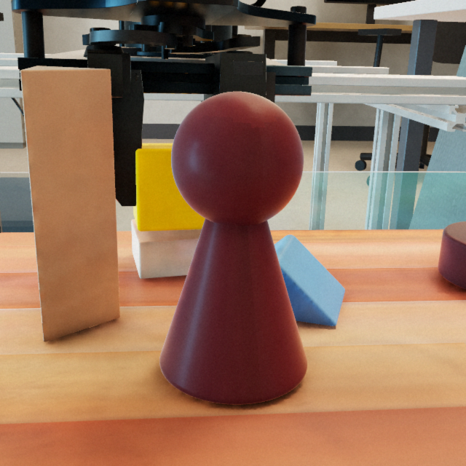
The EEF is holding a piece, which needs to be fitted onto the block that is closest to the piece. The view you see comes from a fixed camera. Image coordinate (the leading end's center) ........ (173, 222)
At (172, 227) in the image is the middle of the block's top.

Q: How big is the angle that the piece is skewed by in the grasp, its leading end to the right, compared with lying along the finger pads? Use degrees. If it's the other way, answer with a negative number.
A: 0
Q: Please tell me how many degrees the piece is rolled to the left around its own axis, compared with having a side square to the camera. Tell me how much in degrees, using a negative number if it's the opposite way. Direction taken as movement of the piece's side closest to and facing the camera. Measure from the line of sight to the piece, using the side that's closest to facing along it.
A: -7
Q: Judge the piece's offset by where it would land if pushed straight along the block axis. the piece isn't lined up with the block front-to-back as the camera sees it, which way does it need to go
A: back, away from the camera
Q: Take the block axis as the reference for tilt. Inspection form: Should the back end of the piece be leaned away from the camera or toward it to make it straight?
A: The back end should be leaned 6° toward the camera.
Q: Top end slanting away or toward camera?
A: away
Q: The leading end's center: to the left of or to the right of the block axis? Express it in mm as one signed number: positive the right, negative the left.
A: 0.7
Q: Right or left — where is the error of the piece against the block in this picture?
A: Right
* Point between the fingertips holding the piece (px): (174, 199)
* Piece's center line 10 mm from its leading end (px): (173, 195)
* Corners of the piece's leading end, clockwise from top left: (133, 216), (205, 214), (218, 229), (137, 232)
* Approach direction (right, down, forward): [-0.03, 0.95, 0.31]
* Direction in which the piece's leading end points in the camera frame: [-0.01, 0.98, 0.22]
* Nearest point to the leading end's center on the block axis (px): (172, 218)
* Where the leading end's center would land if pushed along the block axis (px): (174, 231)
